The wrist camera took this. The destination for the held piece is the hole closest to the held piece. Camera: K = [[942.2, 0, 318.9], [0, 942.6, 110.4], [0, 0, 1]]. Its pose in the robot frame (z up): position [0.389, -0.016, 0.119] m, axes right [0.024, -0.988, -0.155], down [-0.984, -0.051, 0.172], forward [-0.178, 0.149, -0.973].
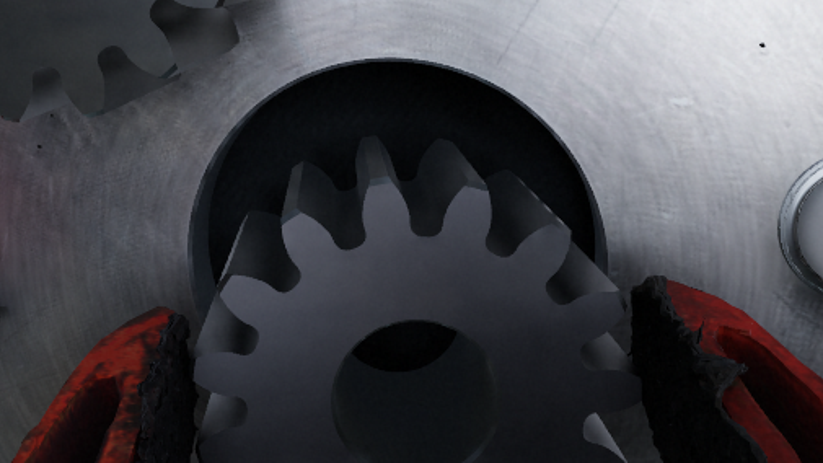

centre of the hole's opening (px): [389, 266]
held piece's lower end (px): [397, 310]
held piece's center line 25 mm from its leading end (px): [416, 400]
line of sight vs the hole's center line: 20°
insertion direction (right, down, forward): [0.16, -0.17, 0.97]
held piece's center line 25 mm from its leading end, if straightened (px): [377, 411]
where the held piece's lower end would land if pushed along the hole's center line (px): [399, 297]
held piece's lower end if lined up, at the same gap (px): [387, 277]
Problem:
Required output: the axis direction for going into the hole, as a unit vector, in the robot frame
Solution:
[0.00, 0.00, -1.00]
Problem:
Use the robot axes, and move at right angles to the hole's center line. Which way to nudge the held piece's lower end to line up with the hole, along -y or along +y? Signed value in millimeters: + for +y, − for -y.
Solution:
1.4
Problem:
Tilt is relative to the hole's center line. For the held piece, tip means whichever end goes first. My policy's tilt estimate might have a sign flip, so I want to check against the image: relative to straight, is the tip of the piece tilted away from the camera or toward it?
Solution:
The tip is tilted away from the camera.
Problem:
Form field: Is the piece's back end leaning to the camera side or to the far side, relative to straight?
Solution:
The back end leans 4° to the camera side.
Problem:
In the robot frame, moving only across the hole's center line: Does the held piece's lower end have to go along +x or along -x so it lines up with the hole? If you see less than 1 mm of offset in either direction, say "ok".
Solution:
+x
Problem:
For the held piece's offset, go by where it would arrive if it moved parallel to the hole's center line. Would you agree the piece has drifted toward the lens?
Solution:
No
